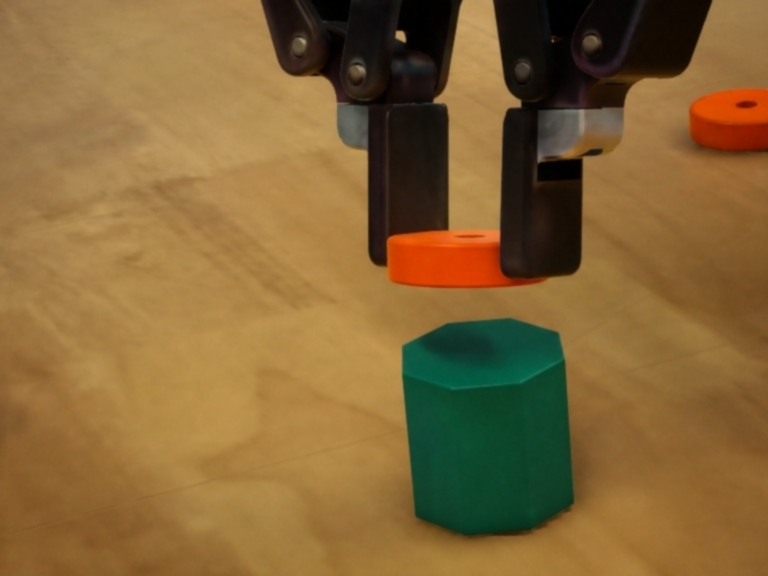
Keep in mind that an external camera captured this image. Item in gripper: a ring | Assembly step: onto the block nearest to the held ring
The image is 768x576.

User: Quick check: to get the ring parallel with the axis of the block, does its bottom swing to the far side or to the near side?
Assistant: Far side
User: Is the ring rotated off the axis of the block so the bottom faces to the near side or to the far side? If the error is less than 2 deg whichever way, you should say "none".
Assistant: Near side
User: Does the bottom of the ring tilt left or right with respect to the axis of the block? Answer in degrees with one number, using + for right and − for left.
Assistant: -4.1
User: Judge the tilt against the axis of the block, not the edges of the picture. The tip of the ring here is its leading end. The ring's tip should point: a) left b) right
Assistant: b
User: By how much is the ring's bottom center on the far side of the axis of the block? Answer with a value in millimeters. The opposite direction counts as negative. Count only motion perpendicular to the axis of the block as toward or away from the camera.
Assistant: 0.7
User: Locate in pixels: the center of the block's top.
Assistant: (482, 351)
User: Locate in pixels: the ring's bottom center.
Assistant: (468, 280)
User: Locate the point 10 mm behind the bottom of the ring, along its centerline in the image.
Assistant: (468, 236)
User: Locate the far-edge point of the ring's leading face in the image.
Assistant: (466, 272)
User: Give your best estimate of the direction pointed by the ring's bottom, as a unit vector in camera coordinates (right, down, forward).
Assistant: [0.01, 0.99, 0.11]
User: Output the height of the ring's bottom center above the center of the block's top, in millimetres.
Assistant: 17.6
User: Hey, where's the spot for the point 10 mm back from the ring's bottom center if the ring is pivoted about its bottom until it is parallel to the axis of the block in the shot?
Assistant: (465, 239)
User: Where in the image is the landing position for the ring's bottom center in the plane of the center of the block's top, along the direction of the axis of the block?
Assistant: (474, 350)
